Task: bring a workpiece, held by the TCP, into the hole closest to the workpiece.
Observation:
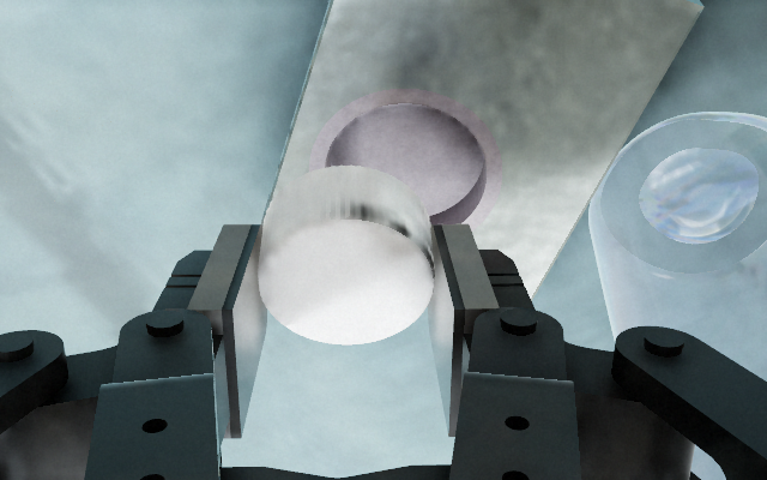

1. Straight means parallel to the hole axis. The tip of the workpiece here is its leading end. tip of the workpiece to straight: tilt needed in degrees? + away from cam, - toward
+5°
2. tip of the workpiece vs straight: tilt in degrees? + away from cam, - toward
-5°
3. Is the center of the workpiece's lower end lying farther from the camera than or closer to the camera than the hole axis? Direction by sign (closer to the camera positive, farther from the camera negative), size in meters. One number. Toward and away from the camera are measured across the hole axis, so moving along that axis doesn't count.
0.006
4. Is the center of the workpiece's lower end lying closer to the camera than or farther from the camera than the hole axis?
closer
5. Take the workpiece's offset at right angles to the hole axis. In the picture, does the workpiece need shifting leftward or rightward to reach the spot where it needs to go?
It needs shifting rightward.
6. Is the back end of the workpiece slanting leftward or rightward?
It slants rightward.
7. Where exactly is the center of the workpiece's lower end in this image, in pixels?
(347, 229)
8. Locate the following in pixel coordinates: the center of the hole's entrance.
(405, 176)
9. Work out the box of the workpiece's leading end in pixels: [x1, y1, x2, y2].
[264, 161, 430, 288]
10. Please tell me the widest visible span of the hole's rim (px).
162 px
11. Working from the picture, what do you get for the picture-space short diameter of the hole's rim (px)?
137 px
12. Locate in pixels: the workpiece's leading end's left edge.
(263, 225)
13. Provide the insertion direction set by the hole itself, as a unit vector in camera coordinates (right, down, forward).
[0.04, -0.59, 0.81]
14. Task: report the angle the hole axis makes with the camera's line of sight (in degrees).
32 degrees
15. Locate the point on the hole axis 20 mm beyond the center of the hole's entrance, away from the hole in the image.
(403, 228)
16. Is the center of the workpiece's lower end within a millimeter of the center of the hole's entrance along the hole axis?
no
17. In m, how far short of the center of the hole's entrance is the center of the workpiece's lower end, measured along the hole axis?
0.030 m
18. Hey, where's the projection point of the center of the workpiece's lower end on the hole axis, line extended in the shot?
(402, 258)
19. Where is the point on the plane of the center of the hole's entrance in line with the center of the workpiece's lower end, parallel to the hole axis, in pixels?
(357, 149)
